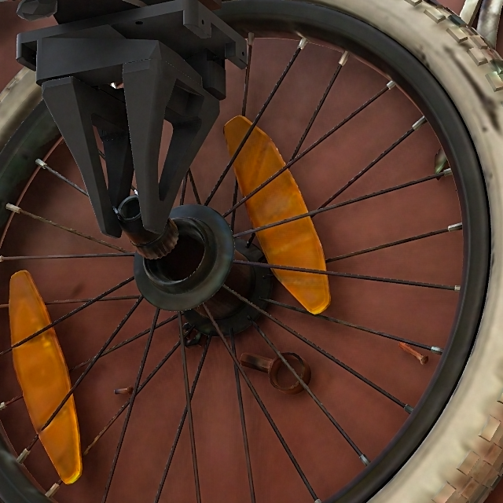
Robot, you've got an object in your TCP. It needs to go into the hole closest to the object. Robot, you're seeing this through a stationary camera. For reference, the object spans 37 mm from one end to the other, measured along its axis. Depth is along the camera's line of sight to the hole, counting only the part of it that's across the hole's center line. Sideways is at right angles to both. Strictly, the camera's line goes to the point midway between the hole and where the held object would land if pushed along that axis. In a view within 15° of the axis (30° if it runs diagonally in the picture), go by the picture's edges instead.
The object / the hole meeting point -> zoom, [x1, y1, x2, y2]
[100, 170, 260, 330]
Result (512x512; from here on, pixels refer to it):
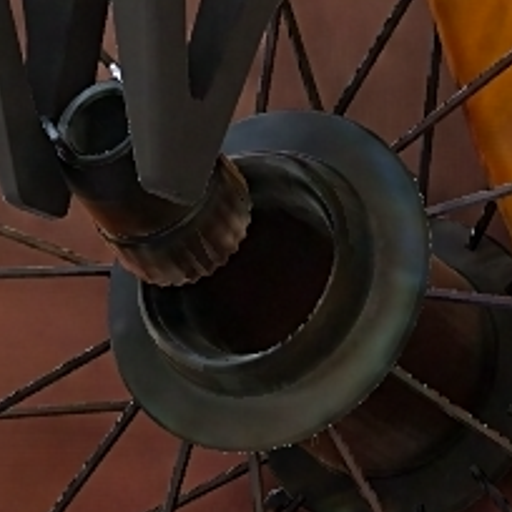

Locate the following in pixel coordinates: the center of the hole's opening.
(239, 259)

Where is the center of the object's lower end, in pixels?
(191, 230)

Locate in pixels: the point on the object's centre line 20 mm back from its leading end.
(134, 161)

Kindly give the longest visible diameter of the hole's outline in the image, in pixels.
211

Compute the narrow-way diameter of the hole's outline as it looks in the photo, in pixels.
174

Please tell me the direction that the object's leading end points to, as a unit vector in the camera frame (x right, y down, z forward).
[0.39, 0.53, 0.76]

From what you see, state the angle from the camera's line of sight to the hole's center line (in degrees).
34.7

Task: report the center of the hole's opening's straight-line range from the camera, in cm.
61.1 cm

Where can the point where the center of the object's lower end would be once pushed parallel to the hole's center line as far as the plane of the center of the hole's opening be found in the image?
(214, 247)

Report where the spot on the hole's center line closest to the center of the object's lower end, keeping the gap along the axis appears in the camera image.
(216, 242)

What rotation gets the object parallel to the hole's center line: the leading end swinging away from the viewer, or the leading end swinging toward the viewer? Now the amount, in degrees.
7.4 deg away

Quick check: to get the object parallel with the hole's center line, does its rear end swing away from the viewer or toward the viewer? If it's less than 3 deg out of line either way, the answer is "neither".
Toward

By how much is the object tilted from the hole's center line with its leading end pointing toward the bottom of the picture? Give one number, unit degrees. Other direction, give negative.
10.3

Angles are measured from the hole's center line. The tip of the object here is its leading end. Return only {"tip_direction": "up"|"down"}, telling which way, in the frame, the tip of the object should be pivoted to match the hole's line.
{"tip_direction": "up"}

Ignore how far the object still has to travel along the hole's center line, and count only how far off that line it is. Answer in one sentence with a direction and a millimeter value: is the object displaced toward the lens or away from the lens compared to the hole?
It is displaced 5.3 mm away from the lens.
